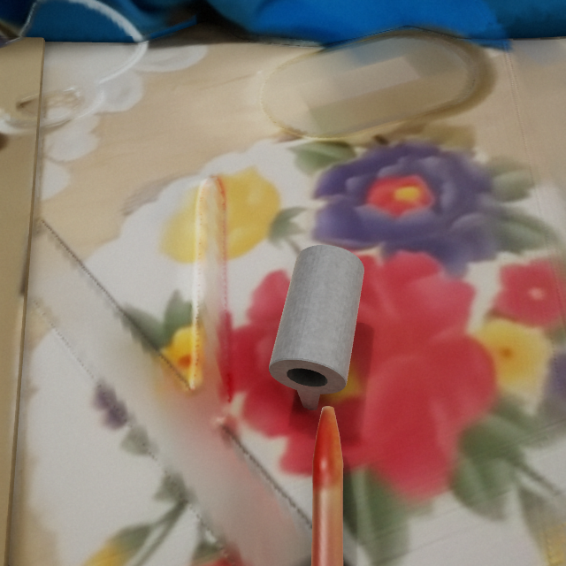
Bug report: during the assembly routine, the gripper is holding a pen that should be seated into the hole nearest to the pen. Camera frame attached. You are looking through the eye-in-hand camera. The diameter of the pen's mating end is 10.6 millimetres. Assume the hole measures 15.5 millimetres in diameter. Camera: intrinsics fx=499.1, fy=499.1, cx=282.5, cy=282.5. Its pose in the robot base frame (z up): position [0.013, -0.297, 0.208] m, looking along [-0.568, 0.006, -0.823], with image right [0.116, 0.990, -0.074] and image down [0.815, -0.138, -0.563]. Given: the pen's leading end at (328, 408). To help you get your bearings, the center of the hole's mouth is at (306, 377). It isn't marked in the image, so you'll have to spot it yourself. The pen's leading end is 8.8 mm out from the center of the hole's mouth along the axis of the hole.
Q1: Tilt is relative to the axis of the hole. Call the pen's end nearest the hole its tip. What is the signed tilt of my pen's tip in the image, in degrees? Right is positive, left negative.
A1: -9.1°
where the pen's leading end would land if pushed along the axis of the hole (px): (331, 386)
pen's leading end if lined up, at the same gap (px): (302, 400)
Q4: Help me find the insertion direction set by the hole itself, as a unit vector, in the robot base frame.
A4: [-0.95, 0.33, 0.00]
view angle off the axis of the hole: 67.2 degrees
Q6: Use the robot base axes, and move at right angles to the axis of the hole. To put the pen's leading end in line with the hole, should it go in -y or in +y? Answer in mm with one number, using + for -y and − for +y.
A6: 9
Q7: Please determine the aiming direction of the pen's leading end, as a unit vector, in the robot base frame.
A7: [-0.99, 0.17, -0.02]
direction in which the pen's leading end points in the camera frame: [0.06, -0.81, 0.58]
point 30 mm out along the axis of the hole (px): (290, 458)
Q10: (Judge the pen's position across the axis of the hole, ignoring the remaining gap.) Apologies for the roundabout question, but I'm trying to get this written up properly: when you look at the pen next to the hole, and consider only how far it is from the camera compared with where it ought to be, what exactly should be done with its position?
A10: Move it closer to the camera
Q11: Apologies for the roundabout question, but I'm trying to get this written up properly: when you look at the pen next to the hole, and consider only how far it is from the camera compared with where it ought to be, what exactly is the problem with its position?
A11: It's too far from the camera
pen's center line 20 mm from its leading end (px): (327, 464)
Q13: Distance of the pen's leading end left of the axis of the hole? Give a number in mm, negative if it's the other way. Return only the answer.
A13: -10
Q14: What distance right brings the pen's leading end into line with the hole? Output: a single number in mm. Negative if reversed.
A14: -10
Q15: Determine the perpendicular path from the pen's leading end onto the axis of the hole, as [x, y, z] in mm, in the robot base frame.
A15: [-3.1, -8.9, 3.7]
